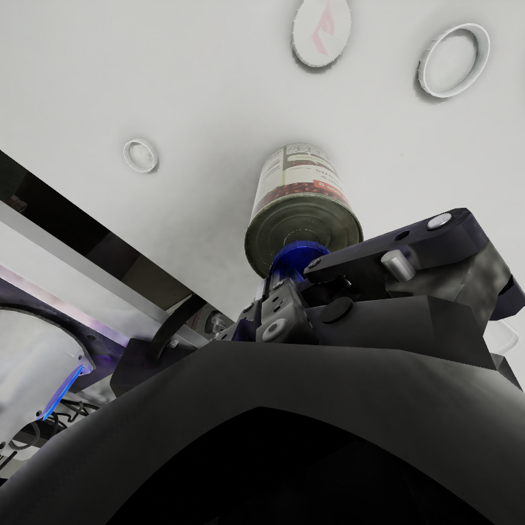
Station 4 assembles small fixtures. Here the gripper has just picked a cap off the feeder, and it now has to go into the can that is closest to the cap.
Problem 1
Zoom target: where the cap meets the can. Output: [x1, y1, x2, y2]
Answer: [200, 140, 450, 390]
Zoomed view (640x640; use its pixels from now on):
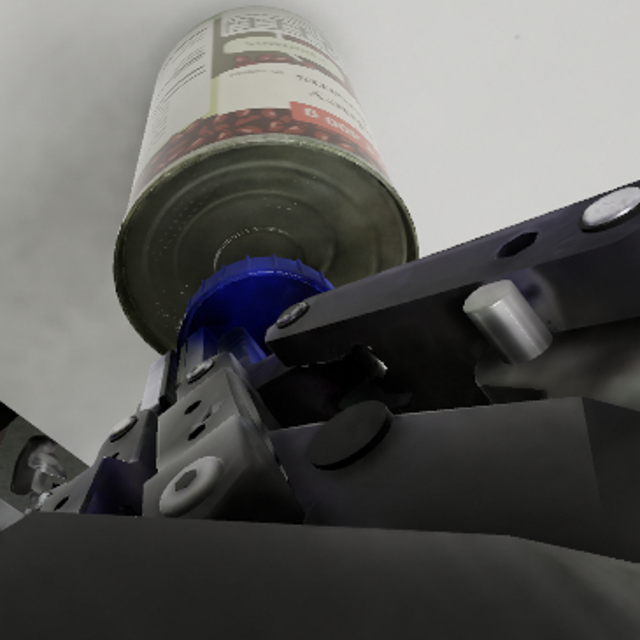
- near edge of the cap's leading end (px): [259, 253]

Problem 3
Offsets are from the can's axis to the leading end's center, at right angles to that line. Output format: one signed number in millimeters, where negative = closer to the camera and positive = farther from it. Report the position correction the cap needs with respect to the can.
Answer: -3.9

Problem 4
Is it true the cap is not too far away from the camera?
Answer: No
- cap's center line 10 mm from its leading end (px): [266, 351]
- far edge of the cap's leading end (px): [270, 402]
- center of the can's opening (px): [261, 279]

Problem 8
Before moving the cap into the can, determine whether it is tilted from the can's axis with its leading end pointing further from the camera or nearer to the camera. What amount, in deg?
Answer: 14 degrees further
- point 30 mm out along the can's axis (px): [268, 362]
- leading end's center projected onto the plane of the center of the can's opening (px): [262, 292]
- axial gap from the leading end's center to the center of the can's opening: 15.3 mm
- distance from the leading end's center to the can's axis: 3.9 mm
